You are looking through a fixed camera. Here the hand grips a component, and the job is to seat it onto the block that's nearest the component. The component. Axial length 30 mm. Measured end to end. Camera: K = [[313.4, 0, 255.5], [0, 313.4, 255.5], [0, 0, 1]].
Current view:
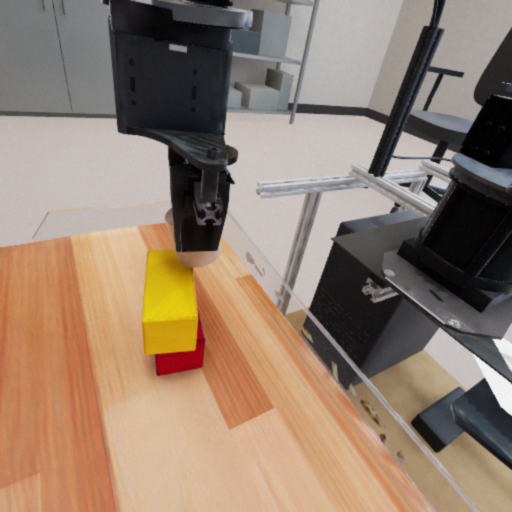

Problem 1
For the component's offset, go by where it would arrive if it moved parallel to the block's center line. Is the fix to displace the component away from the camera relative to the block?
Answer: No

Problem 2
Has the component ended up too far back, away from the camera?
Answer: Yes

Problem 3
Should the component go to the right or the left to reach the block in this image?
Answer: The left

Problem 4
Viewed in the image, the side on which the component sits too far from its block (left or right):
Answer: Right

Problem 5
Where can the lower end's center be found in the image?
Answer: [199, 252]

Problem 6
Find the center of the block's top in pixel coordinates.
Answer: [170, 279]

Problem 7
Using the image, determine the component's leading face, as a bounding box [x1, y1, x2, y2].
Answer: [177, 239, 221, 267]

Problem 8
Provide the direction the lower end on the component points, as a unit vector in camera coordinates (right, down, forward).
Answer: [0.07, 0.77, 0.64]

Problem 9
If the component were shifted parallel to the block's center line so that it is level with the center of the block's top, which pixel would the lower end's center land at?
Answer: [199, 258]

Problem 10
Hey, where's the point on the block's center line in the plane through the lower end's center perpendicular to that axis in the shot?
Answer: [169, 273]
